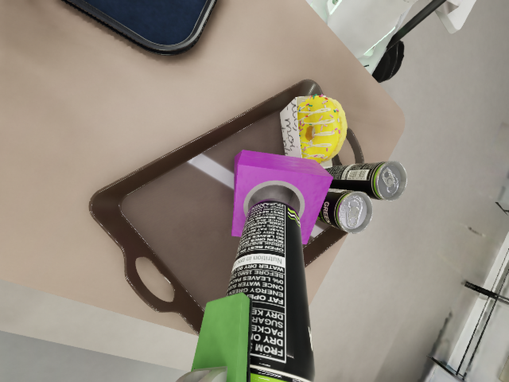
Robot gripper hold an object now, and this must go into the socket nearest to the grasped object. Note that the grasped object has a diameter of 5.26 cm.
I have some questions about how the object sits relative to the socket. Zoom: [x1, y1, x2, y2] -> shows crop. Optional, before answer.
[130, 72, 440, 382]
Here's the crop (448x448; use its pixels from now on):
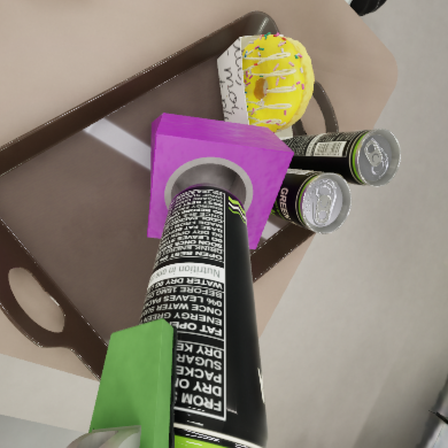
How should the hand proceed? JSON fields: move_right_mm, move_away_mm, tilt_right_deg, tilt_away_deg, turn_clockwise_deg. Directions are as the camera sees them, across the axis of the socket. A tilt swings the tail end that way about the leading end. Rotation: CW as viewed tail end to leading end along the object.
{"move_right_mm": 1.7, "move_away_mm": -3.1, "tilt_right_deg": 9, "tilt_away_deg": -7, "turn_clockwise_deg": 0}
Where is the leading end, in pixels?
[207, 205]
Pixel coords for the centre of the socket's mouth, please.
[208, 197]
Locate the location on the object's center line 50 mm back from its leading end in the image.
[201, 269]
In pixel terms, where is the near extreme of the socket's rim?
[203, 163]
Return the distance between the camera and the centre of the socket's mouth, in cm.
17.2 cm
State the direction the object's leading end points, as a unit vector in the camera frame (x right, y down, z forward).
[0.15, -0.60, 0.79]
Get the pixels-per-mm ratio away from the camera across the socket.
1.1
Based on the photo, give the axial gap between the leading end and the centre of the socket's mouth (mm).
6 mm
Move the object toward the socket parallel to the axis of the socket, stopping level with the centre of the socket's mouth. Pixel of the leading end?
[206, 200]
